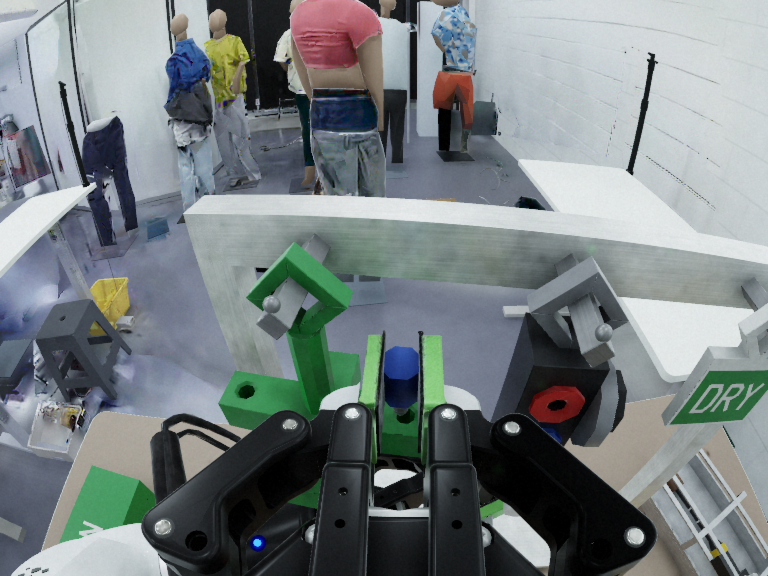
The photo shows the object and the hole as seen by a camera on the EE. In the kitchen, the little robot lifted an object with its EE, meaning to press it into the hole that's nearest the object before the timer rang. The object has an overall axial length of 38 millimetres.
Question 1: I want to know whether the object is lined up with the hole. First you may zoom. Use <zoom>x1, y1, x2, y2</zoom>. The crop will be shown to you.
<zoom>330, 340, 460, 470</zoom>
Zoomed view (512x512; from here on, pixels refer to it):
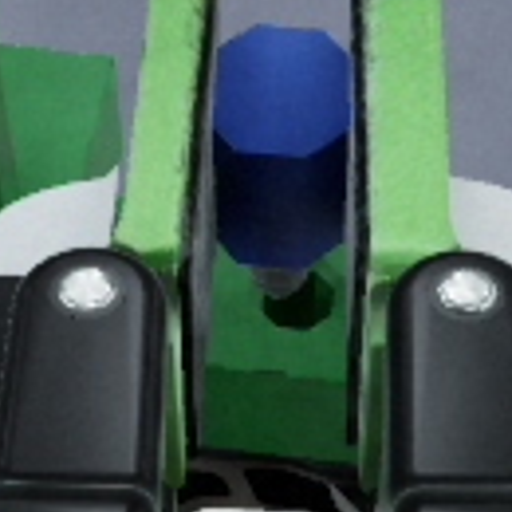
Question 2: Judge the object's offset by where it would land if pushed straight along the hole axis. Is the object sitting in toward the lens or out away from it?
in
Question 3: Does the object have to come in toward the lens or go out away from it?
out
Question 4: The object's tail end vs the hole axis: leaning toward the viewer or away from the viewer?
toward
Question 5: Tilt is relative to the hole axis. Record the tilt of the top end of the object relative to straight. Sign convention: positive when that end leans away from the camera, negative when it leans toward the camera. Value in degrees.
-5°
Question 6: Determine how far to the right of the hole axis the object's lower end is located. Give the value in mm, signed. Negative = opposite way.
-2
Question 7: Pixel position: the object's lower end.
[278, 285]
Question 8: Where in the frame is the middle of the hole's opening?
[297, 292]
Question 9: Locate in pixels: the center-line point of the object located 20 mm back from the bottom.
[279, 190]
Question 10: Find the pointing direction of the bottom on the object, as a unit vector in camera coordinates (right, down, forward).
[0.03, 0.74, 0.67]
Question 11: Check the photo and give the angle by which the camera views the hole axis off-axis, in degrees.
34
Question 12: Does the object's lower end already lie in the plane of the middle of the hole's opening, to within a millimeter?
no
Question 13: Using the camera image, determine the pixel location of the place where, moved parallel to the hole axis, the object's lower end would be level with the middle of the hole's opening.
[276, 336]
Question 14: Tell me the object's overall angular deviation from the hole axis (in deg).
5
